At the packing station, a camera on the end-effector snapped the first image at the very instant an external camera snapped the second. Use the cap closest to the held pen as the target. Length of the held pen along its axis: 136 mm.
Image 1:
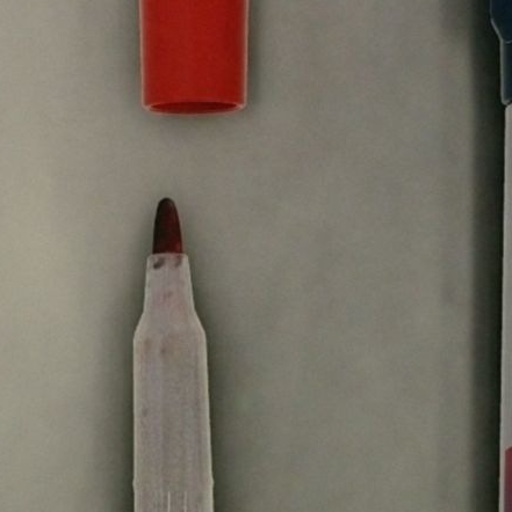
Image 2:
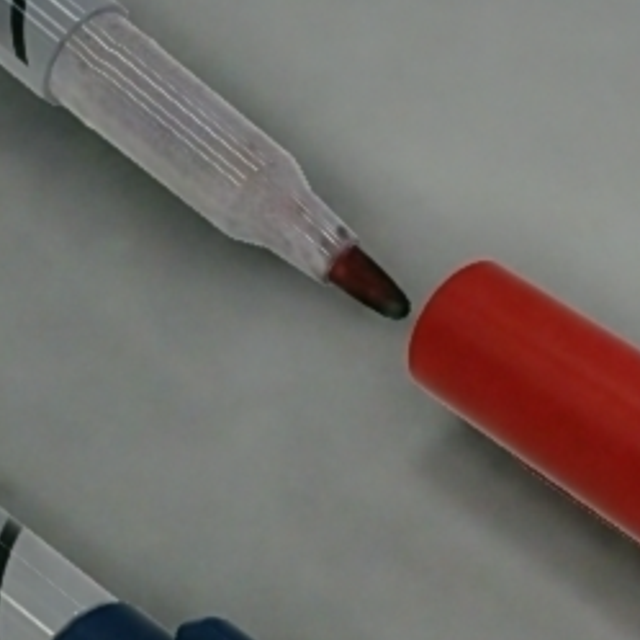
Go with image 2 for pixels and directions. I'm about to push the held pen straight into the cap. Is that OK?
No. Tilt the held pen's tail end 5° down in the image and 11° away from the camera, pivoting on its leading end. Shift the held pen 1.5 mm up in the image and 8.3 mm toward the camera. Then slide it straight in.
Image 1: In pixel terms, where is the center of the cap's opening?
[194, 108]
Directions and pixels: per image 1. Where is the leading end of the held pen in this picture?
[166, 198]
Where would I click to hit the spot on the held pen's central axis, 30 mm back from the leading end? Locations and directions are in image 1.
[172, 461]
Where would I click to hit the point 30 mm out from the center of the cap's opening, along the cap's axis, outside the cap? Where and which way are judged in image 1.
[194, 387]
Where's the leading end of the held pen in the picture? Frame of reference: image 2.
[407, 314]
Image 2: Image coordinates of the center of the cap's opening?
[456, 323]
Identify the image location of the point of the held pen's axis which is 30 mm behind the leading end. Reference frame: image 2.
[140, 98]
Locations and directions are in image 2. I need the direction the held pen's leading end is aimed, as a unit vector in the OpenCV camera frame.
[0.70, 0.61, -0.37]
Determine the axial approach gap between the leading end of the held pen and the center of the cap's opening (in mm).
9.3 mm
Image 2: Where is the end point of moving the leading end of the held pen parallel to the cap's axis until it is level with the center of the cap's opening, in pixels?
[492, 370]
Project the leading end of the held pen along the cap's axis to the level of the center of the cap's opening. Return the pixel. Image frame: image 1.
[165, 117]
